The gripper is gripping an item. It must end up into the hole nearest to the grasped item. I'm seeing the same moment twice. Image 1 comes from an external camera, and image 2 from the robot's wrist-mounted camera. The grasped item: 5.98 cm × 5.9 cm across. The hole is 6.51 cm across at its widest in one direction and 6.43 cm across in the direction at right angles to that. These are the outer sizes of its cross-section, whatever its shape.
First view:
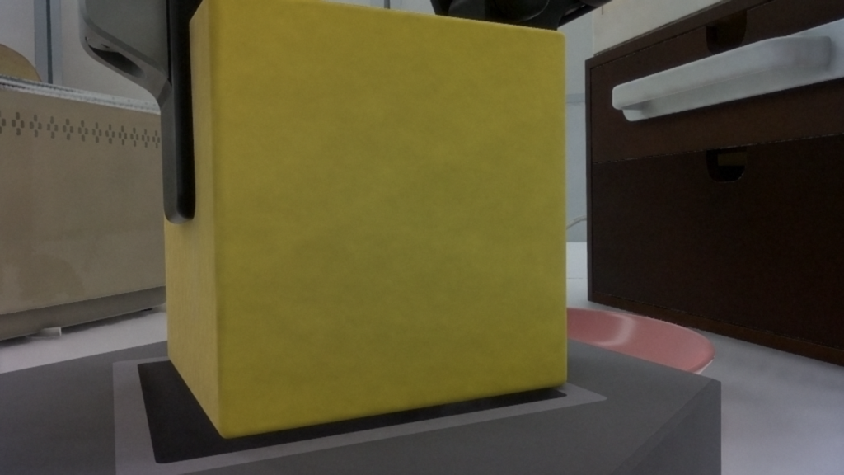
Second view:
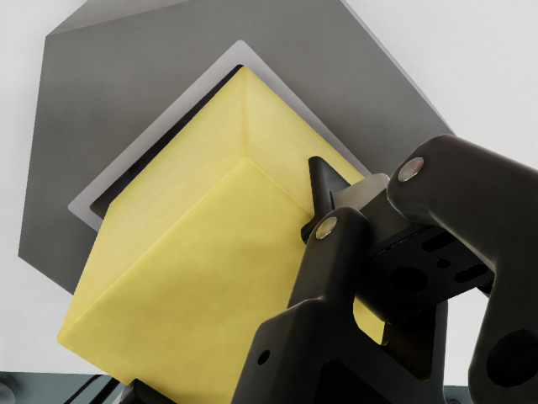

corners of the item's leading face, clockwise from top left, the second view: (244, 63), (384, 195), (249, 309), (108, 204)
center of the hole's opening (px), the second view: (237, 208)
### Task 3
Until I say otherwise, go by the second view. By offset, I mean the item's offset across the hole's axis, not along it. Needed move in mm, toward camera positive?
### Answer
-3 mm
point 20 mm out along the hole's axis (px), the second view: (236, 244)
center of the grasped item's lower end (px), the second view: (247, 199)
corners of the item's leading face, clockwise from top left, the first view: (167, 359), (419, 333), (570, 386), (220, 442)
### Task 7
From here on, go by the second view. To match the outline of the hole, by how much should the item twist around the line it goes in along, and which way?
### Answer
Clockwise, 2.4°.
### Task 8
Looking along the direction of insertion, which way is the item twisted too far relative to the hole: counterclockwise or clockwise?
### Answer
counterclockwise
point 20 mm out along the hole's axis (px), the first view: (324, 273)
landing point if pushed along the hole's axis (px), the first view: (349, 374)
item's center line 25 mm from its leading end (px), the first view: (347, 242)
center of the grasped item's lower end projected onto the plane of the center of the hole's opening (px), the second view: (247, 198)
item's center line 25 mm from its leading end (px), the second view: (248, 243)
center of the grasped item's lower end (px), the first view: (349, 371)
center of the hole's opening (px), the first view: (327, 377)
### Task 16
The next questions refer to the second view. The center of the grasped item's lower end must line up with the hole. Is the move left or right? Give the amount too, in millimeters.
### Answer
3 mm left
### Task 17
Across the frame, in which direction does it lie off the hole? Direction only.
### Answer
right
